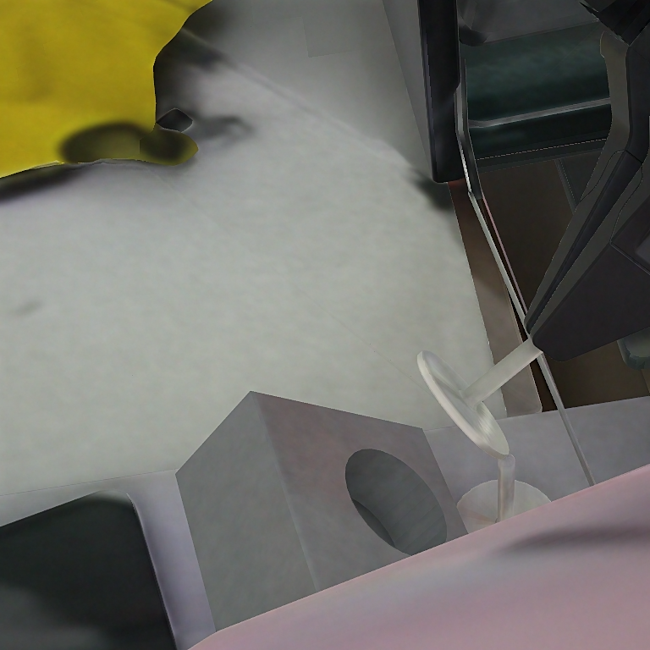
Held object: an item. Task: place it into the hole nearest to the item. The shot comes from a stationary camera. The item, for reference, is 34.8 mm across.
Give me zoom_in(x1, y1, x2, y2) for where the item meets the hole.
zoom_in(260, 310, 600, 650)
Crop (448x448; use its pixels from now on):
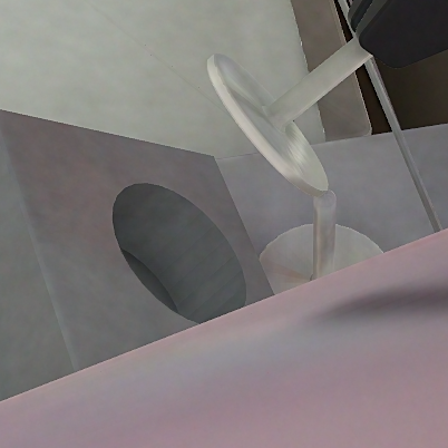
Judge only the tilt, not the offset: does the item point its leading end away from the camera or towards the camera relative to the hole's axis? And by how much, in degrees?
16° towards
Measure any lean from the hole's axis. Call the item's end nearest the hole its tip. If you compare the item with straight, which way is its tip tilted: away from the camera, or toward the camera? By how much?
Toward the camera, 16 degrees
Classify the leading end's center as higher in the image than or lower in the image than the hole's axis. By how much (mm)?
7.2 mm higher
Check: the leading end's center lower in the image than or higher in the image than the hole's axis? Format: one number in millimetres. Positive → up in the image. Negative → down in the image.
7.2
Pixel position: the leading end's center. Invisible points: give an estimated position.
(263, 127)
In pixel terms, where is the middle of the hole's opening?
(180, 252)
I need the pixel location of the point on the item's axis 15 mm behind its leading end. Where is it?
(321, 80)
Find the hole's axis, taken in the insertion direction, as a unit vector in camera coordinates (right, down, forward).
[-0.59, 0.64, 0.49]
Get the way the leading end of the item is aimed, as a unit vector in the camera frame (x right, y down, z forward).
[-0.73, 0.63, 0.25]
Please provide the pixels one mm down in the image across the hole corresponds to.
4.8
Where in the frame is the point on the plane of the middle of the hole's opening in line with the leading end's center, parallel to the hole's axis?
(158, 225)
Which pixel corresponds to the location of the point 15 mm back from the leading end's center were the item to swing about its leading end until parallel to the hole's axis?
(313, 80)
